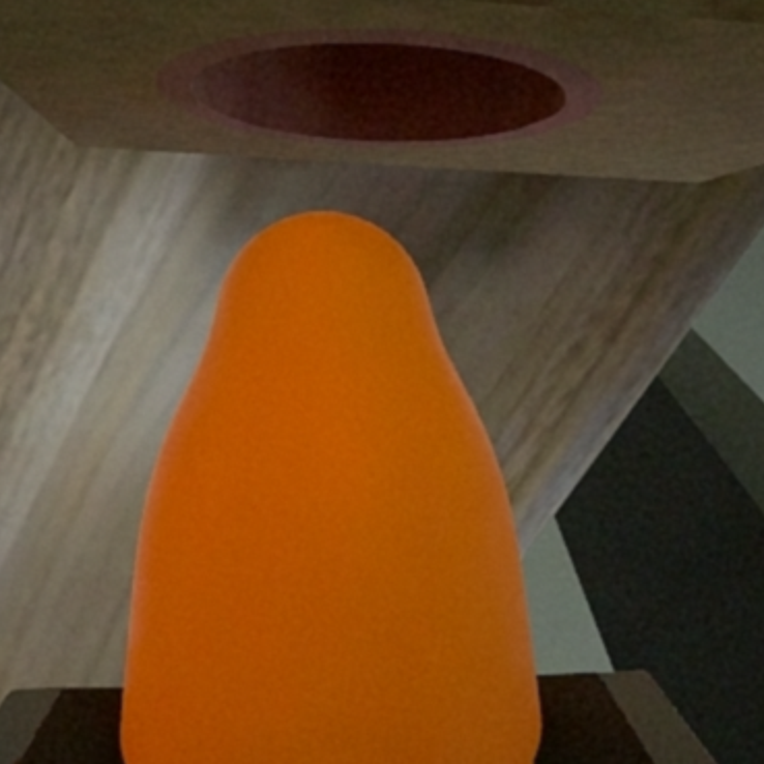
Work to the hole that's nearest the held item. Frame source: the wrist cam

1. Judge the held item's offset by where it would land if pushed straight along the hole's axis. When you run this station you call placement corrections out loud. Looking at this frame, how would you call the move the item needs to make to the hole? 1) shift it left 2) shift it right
2
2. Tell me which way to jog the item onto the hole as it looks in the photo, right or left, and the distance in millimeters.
Right, 5 millimeters
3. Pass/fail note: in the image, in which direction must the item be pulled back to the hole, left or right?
Right
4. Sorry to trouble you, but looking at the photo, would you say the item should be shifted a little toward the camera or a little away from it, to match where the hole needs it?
toward
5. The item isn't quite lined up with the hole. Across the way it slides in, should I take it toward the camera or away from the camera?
toward
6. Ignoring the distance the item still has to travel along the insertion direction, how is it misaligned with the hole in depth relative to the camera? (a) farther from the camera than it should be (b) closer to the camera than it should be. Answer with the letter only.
a
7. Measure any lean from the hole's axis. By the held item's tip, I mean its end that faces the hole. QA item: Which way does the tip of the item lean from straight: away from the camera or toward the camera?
The tip leans 4° away from the camera.
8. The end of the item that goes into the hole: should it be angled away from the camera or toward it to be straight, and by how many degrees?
Toward the camera, 4°
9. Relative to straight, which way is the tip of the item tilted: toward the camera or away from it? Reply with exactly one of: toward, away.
away
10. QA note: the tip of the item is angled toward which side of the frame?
Left
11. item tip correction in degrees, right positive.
4
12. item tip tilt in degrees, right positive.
-4
